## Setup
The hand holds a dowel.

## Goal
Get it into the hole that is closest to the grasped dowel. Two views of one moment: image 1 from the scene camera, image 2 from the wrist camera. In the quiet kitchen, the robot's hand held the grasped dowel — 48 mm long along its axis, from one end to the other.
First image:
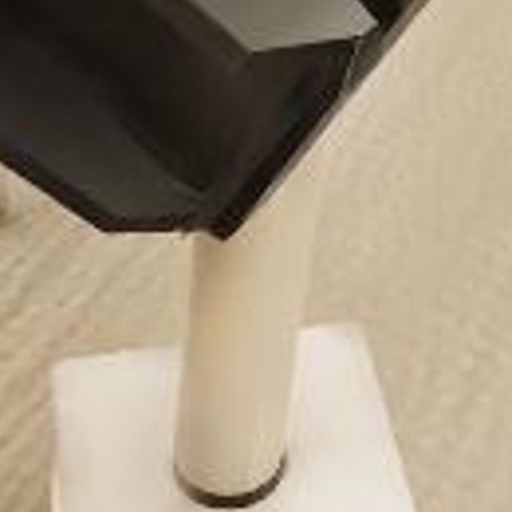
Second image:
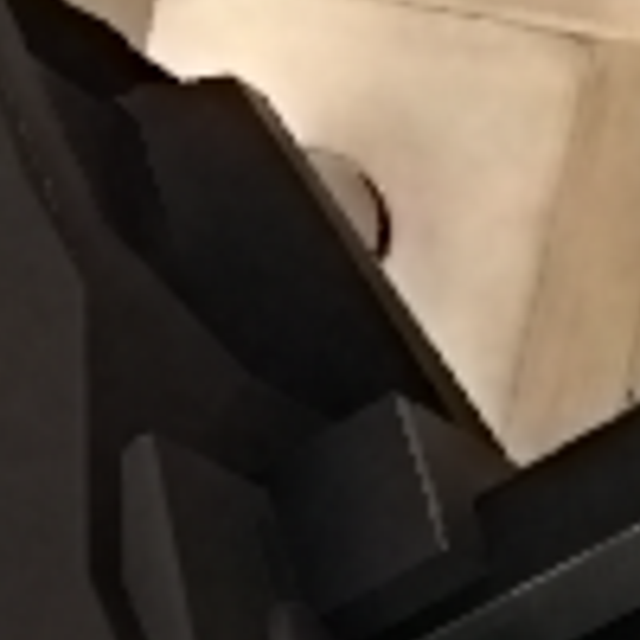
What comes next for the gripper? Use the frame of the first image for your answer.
Tilt the dowel's rear end 2° to the left and 3° away from the viewer, pivoting on its leading end. Then push it straight in.
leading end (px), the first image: (227, 452)
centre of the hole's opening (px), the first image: (229, 461)
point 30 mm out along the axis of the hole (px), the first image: (244, 188)
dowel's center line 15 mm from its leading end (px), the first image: (241, 328)
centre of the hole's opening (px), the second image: (317, 229)
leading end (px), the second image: (312, 226)
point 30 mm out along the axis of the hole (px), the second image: (74, 264)
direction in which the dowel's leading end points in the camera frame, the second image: [0.52, 0.05, 0.86]
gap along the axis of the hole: 1.6 mm
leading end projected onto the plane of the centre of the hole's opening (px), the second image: (322, 224)
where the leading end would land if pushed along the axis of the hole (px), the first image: (226, 465)
